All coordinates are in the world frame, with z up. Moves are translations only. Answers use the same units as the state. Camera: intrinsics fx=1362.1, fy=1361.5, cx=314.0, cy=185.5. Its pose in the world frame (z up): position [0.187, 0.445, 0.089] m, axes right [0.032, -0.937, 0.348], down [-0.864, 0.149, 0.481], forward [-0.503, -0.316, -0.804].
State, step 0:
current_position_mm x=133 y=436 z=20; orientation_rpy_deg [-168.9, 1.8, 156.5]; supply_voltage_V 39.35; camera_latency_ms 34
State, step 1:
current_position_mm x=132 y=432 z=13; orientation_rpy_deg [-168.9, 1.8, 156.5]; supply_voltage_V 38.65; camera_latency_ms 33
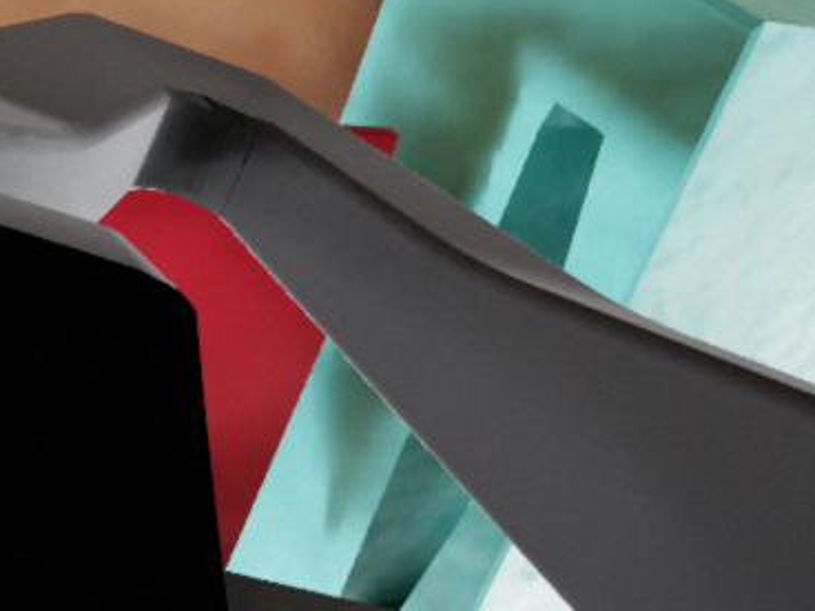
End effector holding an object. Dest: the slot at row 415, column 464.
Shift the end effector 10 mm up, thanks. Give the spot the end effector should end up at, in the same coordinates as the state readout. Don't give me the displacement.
x=132 y=432 z=23
